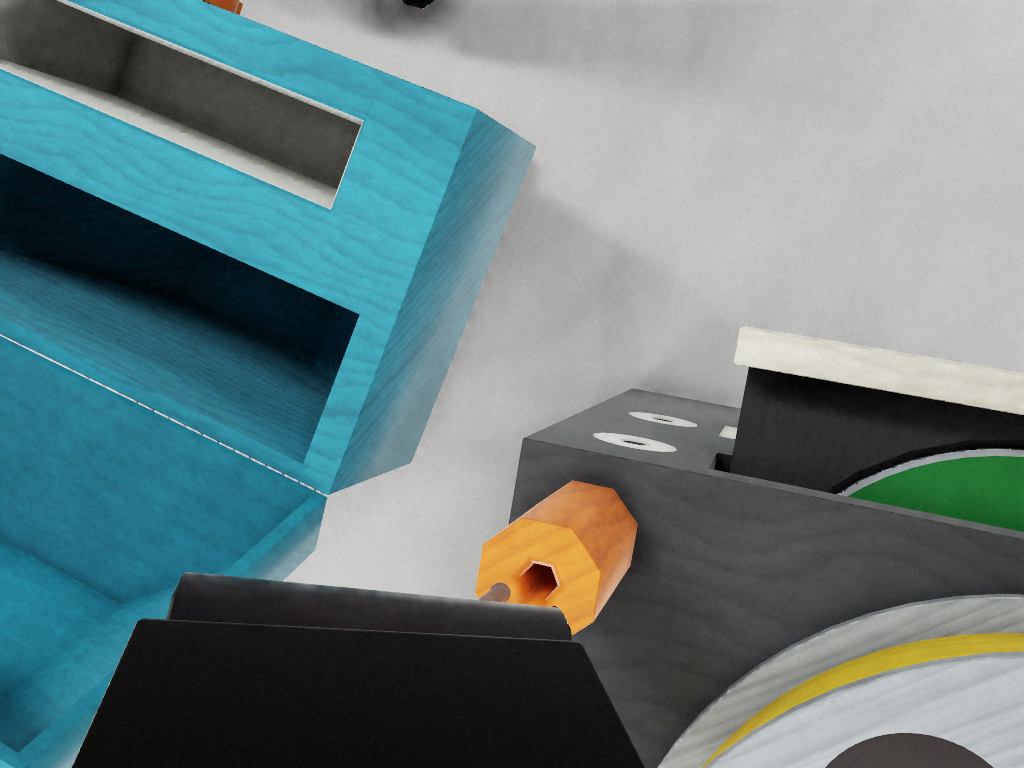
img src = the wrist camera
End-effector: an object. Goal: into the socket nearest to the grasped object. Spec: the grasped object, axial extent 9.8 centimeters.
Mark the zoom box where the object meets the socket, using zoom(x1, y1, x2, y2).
zoom(430, 520, 590, 680)
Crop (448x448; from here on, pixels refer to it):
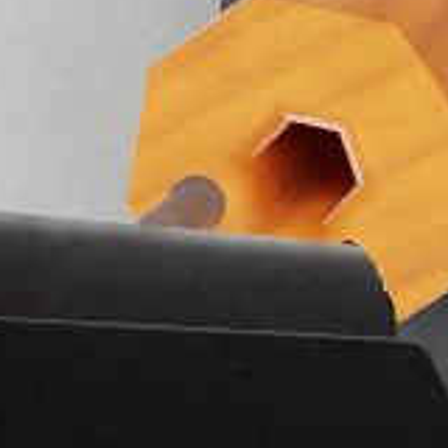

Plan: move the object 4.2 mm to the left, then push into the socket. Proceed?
Not yet. That move goes the wrong way. Tilt the object's back end 3° to the right, pivoting on its leading end. Move the object 4.2 mm to the right. Then guide it straight in.

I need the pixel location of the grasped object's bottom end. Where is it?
[205, 197]

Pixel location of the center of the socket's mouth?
[299, 176]

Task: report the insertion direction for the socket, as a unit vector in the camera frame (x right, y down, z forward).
[0.25, -0.06, 0.96]

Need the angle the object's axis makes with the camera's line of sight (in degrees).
24

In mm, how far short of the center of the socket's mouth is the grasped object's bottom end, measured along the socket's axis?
7.2 mm

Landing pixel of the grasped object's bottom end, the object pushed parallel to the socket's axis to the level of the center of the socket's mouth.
[235, 169]

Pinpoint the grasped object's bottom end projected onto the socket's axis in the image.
[271, 205]

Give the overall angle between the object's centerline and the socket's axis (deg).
3
